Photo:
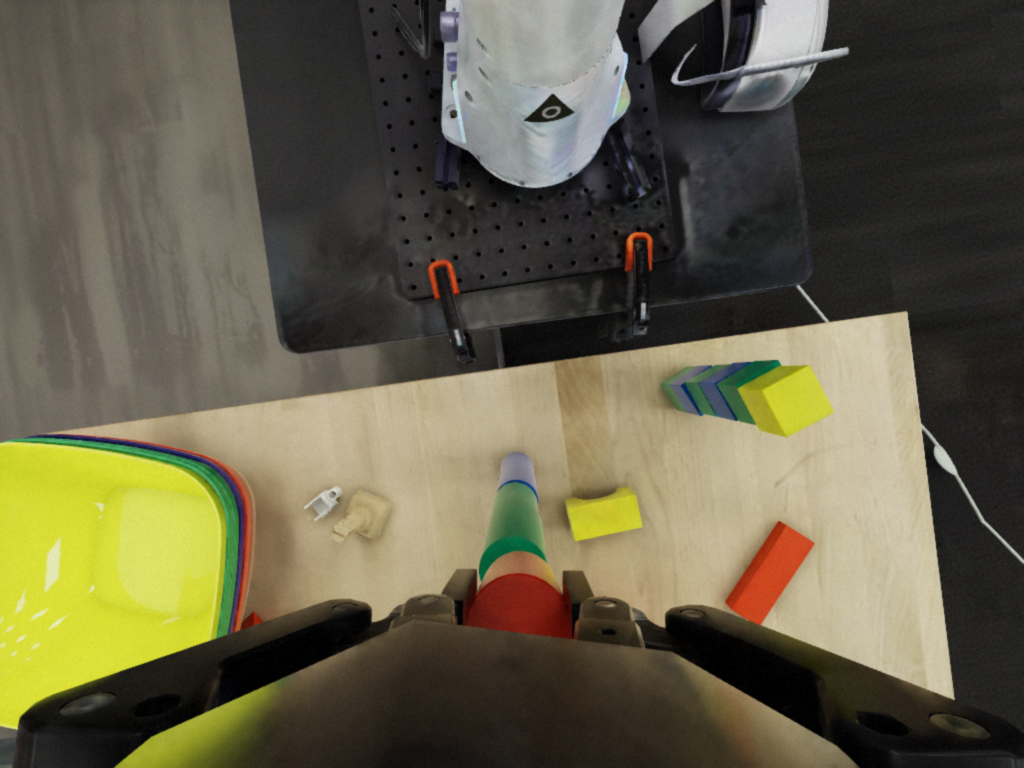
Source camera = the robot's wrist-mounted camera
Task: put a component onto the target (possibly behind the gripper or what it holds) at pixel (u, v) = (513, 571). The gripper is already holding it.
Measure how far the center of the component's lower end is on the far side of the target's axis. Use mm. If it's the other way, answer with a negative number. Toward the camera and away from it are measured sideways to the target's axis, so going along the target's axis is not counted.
+0.5
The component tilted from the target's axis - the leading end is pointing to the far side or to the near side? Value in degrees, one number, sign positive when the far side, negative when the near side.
+15
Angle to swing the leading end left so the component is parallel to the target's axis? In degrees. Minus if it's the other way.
+1
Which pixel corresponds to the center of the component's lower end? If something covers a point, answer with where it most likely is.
(519, 590)
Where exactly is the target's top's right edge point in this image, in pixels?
(548, 572)
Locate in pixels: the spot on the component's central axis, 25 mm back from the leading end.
(519, 604)
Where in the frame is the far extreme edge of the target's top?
(512, 606)
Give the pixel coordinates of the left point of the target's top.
(478, 570)
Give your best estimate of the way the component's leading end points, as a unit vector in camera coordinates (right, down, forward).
[0.02, 0.23, 0.97]
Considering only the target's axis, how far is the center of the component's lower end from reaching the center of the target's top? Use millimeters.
16.6 mm
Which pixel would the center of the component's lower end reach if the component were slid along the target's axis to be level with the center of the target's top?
(519, 572)
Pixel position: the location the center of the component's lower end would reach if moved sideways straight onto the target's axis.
(512, 589)
